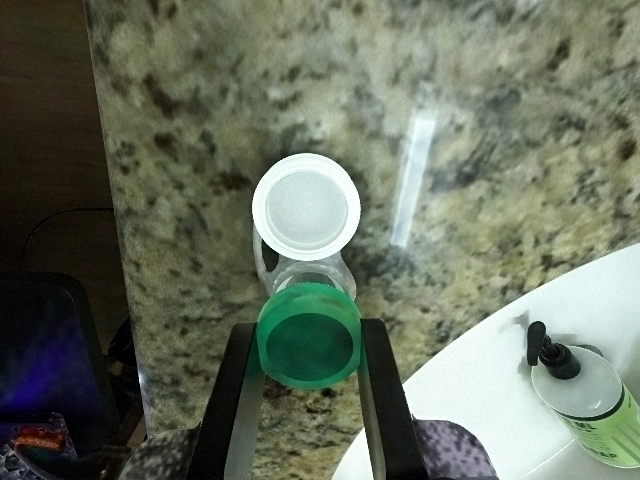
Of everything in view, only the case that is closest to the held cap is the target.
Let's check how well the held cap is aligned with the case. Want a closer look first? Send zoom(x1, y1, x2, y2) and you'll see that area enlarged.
zoom(220, 220, 400, 400)
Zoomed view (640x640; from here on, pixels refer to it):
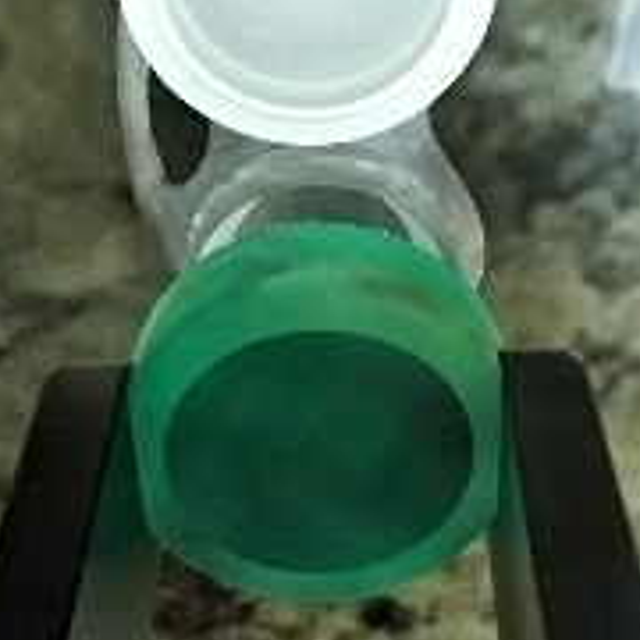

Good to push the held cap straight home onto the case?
Yes. It's lined up and straight, so slide it straight on.
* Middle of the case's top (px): (320, 301)
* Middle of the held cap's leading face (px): (320, 380)
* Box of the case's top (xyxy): [177, 175, 464, 416]
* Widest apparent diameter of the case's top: 287 px
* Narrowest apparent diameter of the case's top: 240 px
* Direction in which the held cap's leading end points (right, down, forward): [-0.03, -0.38, 0.92]
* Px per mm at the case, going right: 10.7
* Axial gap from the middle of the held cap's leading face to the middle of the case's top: 11.5 mm
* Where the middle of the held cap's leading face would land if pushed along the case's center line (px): (322, 300)
